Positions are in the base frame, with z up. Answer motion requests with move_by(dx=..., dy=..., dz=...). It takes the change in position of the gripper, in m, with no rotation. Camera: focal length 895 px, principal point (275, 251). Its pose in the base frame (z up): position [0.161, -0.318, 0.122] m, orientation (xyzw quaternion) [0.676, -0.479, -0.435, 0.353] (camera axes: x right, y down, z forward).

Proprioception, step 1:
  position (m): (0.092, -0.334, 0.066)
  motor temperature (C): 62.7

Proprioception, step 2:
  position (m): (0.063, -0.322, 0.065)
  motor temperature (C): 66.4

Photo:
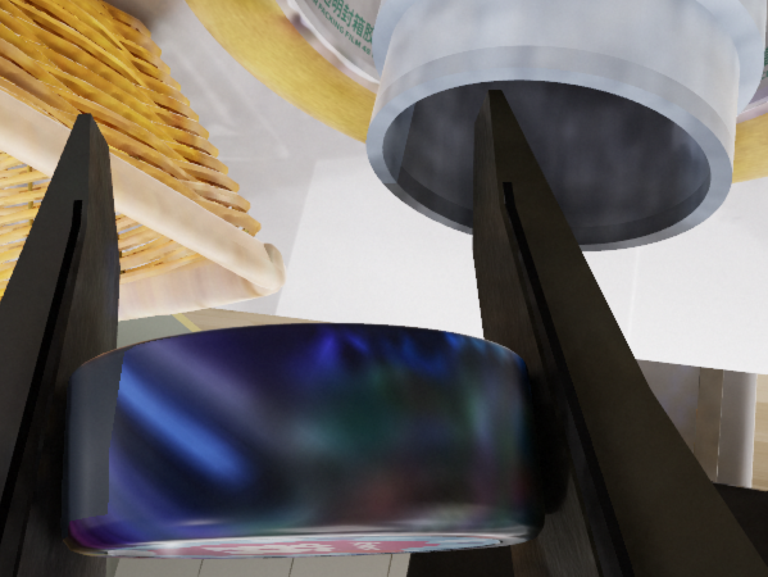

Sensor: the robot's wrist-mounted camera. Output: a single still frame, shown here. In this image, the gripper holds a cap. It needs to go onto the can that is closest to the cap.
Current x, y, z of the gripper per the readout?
(0.063, -0.322, 0.065)

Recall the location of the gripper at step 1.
(0.092, -0.334, 0.066)

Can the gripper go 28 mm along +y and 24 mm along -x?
move_by(dx=-0.024, dy=0.028, dz=0.000)

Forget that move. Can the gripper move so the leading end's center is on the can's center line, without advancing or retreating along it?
move_by(dx=0.009, dy=-0.020, dz=0.000)

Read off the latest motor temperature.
66.4 C
